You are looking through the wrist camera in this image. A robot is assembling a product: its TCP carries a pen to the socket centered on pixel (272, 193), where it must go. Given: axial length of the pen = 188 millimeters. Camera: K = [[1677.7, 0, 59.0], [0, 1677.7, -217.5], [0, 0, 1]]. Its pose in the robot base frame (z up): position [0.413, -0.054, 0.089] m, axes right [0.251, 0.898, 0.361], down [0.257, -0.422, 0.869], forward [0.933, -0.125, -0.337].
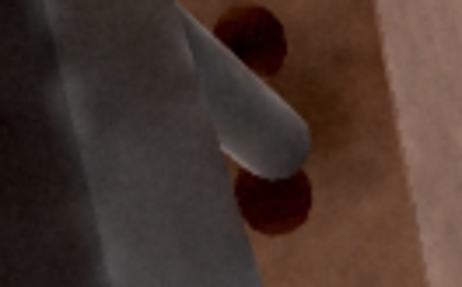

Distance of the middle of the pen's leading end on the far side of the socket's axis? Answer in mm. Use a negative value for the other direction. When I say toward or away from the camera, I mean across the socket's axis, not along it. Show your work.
Leading end at [280, 148], socket at [272, 193]
Gap along the axis ≈ 5.1 mm
Pushed straight in, it lands at [299, 145]
Its miss has a component of 35.7 px toward the camera
Scale that way ≈ 8.66 px/mm
Offset = 35.7 / 8.66 = 4.1 mm
=> -4.1

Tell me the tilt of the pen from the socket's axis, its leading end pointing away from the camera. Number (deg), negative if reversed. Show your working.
Leading end at [280, 148]
20 mm back along its center line: [221, 98]
If it were straight, that would be at [199, 161]
The difference has a component of 29.9 px toward the camera
At about 9.66 px/mm, that's 29.9 / 9.66 = 3.1 mm
Its rear end leans asin(3.1 / 20) = 9° that way, so its leading end points away from the camera
=> +9

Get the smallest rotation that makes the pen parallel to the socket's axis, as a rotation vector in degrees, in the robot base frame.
[-4, 13, 12]

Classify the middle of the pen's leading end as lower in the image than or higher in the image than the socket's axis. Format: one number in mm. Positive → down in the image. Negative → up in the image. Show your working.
Leading end at [280, 148], socket at [272, 193]
Gap along the axis ≈ 5.1 mm
Pushed straight in, it lands at [299, 145]
Its miss has a component of 42.7 px up in the image
Scale that way ≈ 9.65 px/mm
Offset = 42.7 / 9.65 = 4.4 mm
=> -4.4

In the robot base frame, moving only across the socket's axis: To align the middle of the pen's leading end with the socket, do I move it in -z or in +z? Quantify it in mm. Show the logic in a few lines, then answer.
Move down in the image ≈ 4.4 mm, along [0.06, -0.21, 0.98]
Move away from the camera ≈ 4.1 mm, along [0.28, -0.93, -0.22]
z: 4.4 × 0.98 + 4.1 × -0.22 = 3.4 mm
=> +z, 3.4 mm

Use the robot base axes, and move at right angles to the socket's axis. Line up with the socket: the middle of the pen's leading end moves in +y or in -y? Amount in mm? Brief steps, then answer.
Move down in the image ≈ 4.4 mm, along [0.06, -0.21, 0.98]
Move away from the camera ≈ 4.1 mm, along [0.28, -0.93, -0.22]
y: 4.4 × -0.21 + 4.1 × -0.93 = -4.7 mm
=> -y, 4.7 mm

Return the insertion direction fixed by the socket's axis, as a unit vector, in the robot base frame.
[0.96, 0.29, 0.00]

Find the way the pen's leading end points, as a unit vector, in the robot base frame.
[0.97, 0.07, 0.22]

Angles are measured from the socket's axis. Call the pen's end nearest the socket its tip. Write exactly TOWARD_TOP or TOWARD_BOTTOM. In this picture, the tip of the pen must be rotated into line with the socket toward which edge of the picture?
TOWARD_TOP

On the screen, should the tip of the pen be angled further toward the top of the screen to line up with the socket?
Yes

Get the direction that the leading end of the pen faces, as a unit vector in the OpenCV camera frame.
[0.39, 0.42, 0.82]

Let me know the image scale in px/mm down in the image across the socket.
9.7

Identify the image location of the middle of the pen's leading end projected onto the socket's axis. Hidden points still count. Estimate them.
[254, 197]

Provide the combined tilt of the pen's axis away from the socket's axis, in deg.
18 degrees
